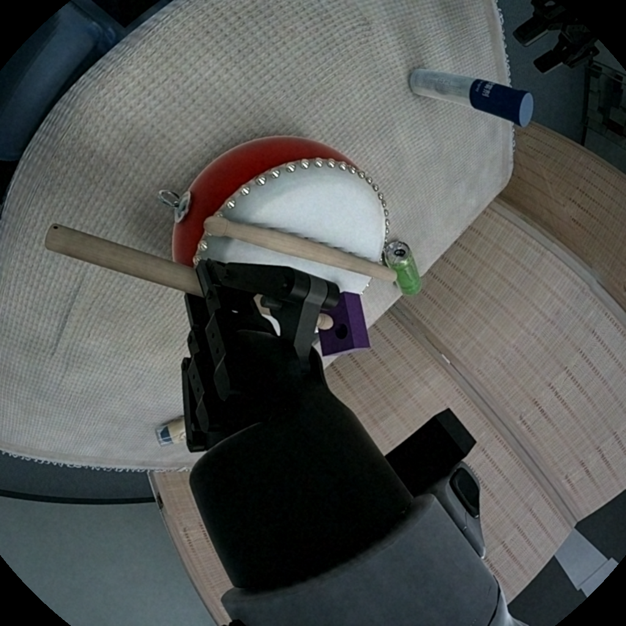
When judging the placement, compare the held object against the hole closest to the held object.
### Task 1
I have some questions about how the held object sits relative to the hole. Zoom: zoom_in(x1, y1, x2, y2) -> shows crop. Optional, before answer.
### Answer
zoom_in(300, 270, 400, 370)
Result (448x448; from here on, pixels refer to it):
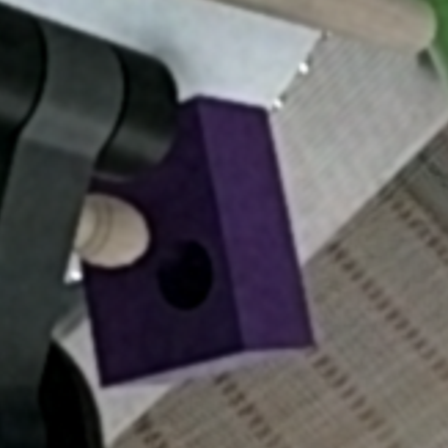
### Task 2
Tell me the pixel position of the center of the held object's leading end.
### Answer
(139, 241)
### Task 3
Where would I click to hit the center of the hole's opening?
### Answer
(184, 274)
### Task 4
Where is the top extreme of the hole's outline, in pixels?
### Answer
(185, 238)
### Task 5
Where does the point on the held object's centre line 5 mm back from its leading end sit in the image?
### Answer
(121, 236)
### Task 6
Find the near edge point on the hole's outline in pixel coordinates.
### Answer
(212, 275)
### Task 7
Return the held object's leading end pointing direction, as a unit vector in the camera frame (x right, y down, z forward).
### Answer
[0.76, 0.24, 0.61]
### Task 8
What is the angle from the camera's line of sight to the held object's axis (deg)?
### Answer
48.4
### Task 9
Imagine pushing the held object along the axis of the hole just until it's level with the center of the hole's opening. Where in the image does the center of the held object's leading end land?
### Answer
(199, 244)
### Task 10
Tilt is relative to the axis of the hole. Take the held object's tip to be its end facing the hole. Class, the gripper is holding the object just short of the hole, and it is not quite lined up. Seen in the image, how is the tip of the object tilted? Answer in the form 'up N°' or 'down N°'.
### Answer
down 10.6°
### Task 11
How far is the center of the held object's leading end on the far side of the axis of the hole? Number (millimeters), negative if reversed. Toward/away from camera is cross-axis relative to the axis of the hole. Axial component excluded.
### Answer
-4
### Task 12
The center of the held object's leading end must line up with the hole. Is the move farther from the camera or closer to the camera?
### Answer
Farther
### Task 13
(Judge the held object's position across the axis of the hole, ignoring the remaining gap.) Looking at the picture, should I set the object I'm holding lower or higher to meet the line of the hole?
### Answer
lower
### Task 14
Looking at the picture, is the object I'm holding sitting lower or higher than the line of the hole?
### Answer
higher
